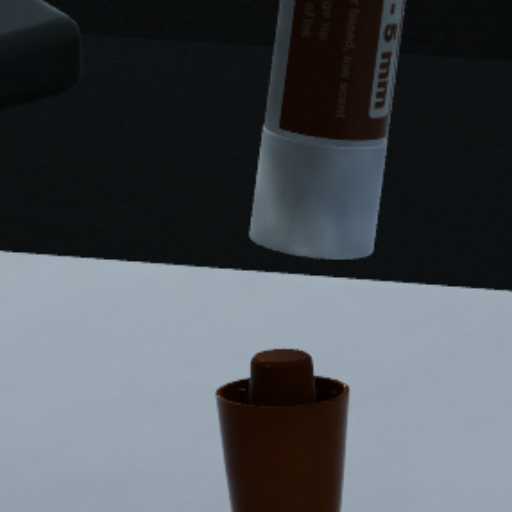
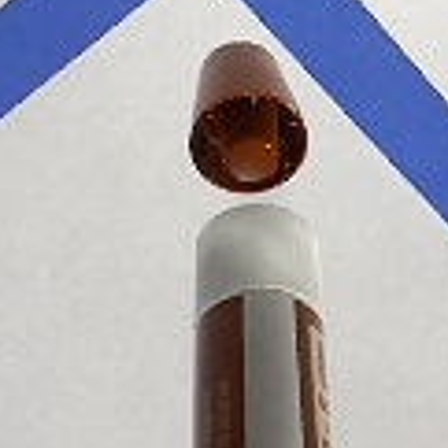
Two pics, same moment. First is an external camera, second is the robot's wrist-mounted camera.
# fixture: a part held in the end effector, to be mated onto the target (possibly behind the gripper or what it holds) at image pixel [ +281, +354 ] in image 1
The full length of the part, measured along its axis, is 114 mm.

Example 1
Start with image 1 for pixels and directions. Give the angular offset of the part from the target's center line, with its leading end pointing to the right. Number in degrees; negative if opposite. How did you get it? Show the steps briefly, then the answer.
Leading end at (310, 244)
30 mm back along its center line: (337, 38)
If it were straight, that would be at (304, 37)
The difference has a component of 33.0 px to the right
At about 7.1 px/mm, that's 33.0 / 7.1 = 4.6 mm
Its rear end leans asin(4.6 / 30) = 9° that way, so its leading end points to the left
So: -9
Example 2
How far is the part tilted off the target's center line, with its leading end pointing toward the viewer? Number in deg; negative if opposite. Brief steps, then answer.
If it were straight, the part would be seen about 77° from end-on
It's seen about 78° from end-on
Its rear end leans 78 - 77 = 1° away from the viewer, so its leading end points toward the viewer
So: 1
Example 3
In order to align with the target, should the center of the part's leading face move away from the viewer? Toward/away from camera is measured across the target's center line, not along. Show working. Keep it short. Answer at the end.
Image 1: leading end at (310, 244), target at (281, 354)
Image 2: leading end at (256, 247), target at (251, 162)
Let g be the gap along the axis, d the offset away from image 1's camera, and s the offset to the right in image 1
s ≈ 4.7 mm
In image 1 it looks 15.5 mm out along the axis: 0.97 g + 0.24 d = 15.5
In image 2 it looks -0.9 mm across the axis (right is positive): 0.86 d - 0.52 s = -0.9
Solving: g = 15.5 mm, d = 1.8 mm
So: No
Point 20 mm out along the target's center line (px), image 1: (276, 218)
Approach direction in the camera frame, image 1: [0.04, 0.97, 0.25]
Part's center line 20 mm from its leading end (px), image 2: (260, 351)
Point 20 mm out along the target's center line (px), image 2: (262, 237)
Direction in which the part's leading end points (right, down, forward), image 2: [-0.04, -0.50, 0.87]
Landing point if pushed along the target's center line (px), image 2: (249, 189)
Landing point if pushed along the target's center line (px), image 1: (314, 350)
